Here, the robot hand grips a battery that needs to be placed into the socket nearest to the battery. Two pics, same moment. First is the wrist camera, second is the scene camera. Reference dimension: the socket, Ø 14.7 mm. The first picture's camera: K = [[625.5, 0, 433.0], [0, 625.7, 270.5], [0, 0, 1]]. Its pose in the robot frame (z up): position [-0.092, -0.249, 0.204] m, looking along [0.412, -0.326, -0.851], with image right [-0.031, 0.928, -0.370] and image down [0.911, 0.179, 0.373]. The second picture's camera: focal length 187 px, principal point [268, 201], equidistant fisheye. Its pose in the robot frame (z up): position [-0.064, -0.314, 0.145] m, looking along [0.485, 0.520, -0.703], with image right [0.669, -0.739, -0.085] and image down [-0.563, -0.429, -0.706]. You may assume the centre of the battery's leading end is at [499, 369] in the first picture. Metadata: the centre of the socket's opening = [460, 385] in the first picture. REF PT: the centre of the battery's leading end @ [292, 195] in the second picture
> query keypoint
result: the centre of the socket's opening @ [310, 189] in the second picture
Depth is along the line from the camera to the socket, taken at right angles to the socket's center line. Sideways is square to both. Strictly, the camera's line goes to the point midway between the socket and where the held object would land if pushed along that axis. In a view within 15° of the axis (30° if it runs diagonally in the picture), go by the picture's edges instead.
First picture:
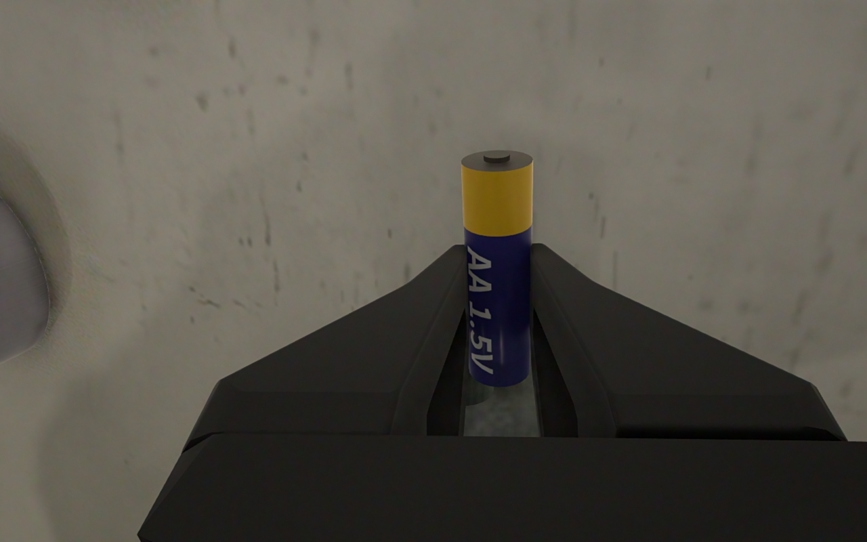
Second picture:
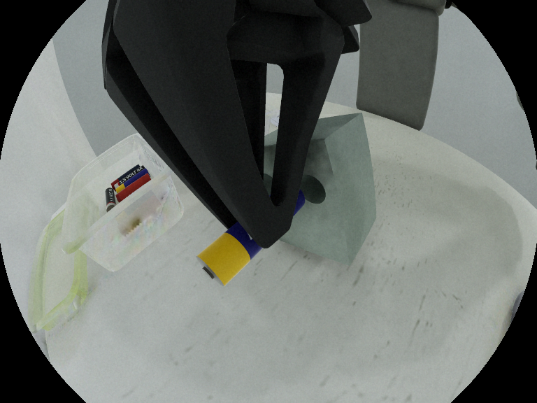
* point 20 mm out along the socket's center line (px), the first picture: [465, 306]
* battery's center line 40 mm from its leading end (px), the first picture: [497, 202]
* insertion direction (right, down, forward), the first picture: [-0.03, 0.91, 0.41]
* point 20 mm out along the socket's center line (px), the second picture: [281, 218]
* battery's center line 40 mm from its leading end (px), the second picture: [227, 255]
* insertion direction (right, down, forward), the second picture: [0.67, -0.56, 0.49]
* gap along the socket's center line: 3 mm
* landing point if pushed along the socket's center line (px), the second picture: [296, 191]
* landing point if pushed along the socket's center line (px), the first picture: [498, 382]
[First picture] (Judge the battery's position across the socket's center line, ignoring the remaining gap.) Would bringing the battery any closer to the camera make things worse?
No
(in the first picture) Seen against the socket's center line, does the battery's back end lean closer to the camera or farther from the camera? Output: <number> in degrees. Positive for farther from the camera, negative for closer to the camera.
-3
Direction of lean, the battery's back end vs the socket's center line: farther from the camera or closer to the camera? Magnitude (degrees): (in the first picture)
closer, 3°
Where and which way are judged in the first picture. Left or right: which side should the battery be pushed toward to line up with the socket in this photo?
left
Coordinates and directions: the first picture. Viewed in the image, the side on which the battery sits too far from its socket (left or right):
Right
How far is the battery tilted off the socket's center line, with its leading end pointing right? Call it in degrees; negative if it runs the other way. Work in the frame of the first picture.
5
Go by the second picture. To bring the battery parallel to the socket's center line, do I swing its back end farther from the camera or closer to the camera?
farther
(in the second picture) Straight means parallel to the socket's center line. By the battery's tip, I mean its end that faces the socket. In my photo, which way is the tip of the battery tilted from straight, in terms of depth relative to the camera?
Away from the camera
